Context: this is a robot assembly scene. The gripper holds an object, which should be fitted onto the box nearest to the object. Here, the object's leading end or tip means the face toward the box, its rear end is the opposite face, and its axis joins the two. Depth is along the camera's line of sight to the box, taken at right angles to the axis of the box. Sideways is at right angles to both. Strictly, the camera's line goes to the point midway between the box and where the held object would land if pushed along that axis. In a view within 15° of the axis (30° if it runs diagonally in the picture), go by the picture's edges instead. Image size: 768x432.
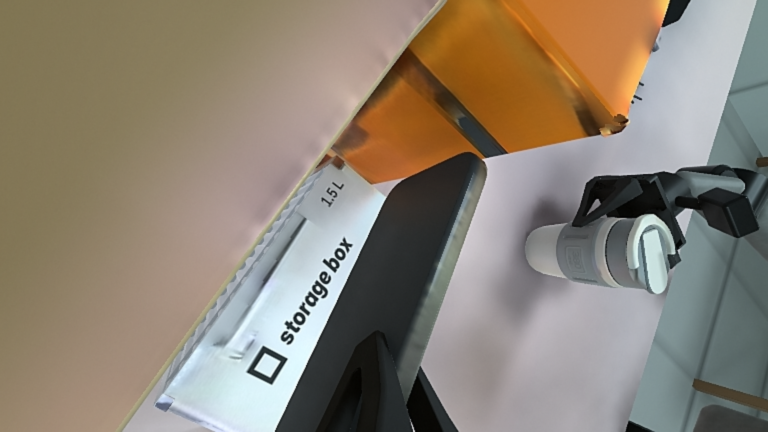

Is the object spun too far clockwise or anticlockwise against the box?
anticlockwise

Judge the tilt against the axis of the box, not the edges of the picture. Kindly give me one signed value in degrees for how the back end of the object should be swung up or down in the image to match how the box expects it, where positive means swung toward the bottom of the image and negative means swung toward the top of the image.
+7°

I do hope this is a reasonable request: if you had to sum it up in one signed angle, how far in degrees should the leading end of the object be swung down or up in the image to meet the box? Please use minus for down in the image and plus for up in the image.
+7°

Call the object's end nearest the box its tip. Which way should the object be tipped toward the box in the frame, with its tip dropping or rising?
rising

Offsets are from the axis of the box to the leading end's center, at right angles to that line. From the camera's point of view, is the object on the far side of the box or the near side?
The near side

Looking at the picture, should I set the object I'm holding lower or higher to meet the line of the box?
lower
